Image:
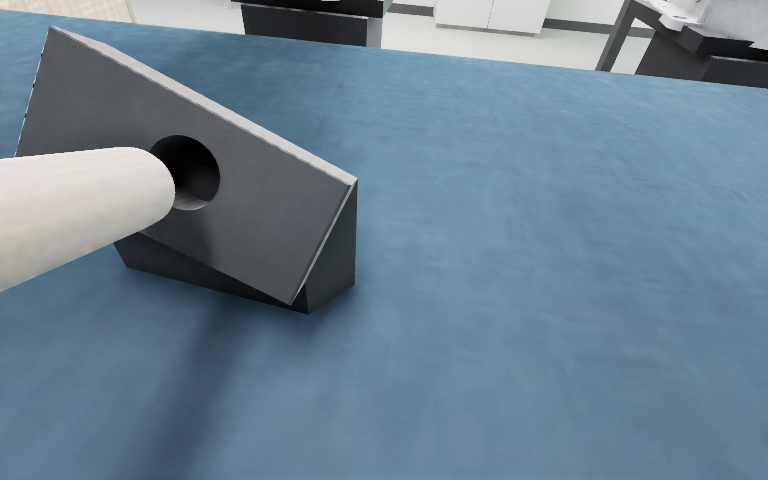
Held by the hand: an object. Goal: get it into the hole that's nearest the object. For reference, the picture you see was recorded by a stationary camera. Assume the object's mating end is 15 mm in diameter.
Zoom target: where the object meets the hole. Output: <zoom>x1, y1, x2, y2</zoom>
<zoom>30, 50, 300, 320</zoom>
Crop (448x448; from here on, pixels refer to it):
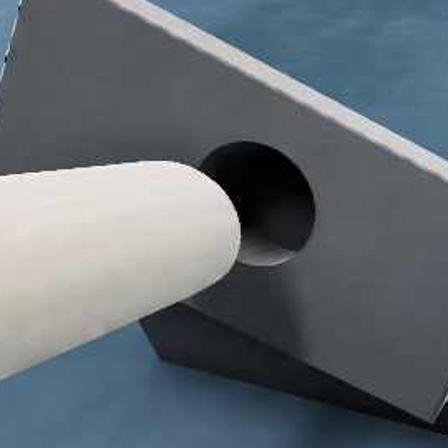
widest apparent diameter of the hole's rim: 133 px
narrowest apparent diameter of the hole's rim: 114 px
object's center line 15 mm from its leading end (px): x=83, y=247
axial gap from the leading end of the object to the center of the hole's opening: 9.0 mm
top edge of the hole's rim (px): x=234, y=141
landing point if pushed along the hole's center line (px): x=232, y=216
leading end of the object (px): x=188, y=224
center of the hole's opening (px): x=253, y=205

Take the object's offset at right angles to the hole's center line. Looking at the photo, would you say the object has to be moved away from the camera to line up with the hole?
No

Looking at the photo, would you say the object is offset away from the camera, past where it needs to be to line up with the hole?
Yes

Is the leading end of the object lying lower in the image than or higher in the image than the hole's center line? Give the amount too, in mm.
1.0 mm lower

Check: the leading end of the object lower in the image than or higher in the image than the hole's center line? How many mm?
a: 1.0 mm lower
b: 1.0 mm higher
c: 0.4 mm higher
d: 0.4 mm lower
a
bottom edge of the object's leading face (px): x=208, y=281
